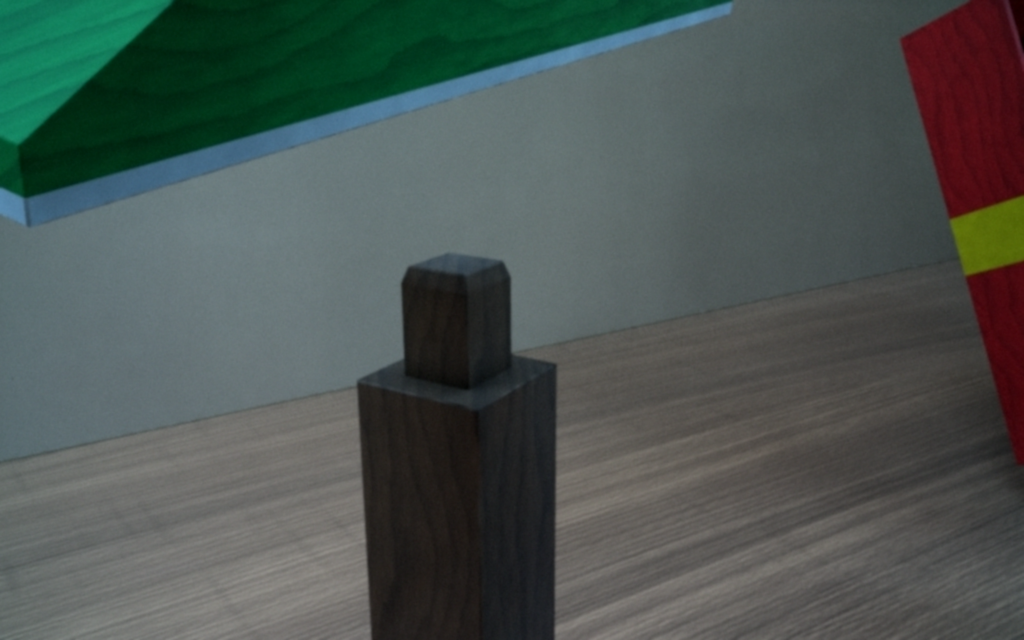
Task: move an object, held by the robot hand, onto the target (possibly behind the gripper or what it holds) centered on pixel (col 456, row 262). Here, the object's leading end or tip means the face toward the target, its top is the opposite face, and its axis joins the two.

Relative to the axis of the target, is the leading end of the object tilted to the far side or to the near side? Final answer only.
Far side

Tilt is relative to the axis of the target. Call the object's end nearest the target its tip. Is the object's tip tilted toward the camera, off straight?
No.

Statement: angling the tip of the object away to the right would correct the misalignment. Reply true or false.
true

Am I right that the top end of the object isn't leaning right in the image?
No
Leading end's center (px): [461, 57]
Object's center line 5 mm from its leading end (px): [464, 26]
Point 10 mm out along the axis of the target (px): [454, 205]
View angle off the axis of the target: 76.2°
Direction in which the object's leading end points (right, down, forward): [-0.12, 0.87, 0.47]
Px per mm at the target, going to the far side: 1.4
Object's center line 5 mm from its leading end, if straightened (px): [460, 25]
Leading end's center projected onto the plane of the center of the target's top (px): [465, 261]
